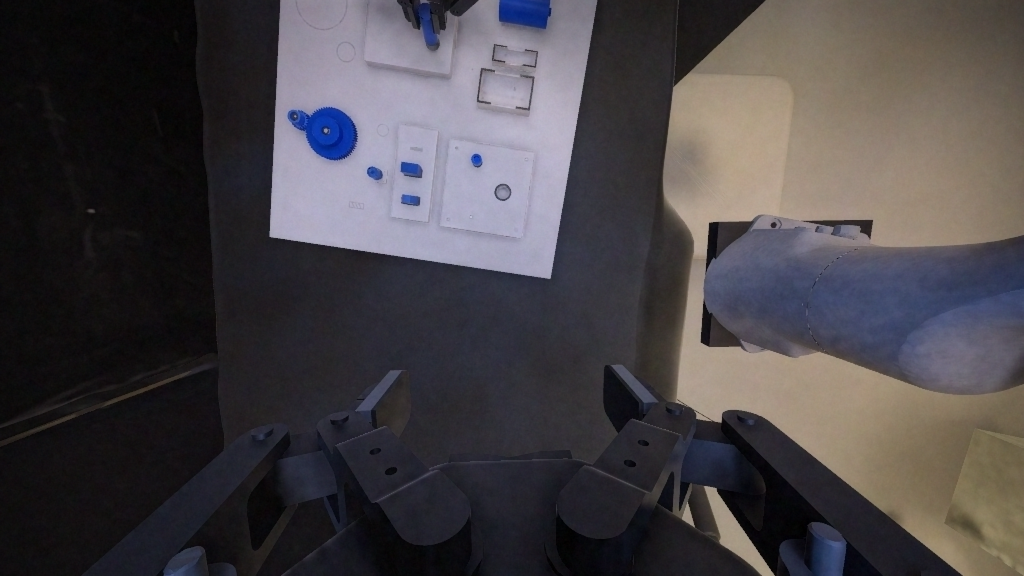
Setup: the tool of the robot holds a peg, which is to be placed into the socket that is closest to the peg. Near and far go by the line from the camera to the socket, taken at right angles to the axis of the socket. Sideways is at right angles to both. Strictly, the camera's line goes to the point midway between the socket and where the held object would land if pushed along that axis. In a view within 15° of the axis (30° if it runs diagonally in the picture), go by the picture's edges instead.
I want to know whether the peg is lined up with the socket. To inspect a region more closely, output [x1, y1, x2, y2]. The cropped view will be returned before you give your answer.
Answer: [370, 0, 470, 100]
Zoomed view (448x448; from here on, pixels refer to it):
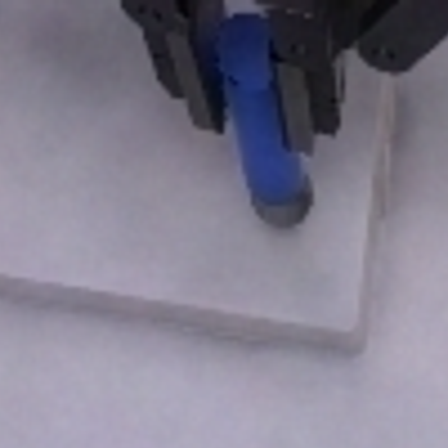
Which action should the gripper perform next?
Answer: Swing the peg's top 5.8° to the left and 4.4° away from the viewer, pivoting on its lower end. Then push it straight in.
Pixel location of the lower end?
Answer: (273, 172)
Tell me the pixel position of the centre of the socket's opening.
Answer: (281, 193)
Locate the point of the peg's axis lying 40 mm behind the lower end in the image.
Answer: (254, 76)
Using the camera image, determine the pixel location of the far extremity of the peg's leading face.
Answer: (261, 139)
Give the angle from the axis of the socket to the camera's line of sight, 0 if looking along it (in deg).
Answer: 30.3°
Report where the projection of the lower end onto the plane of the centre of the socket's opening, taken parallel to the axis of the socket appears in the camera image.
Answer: (282, 193)
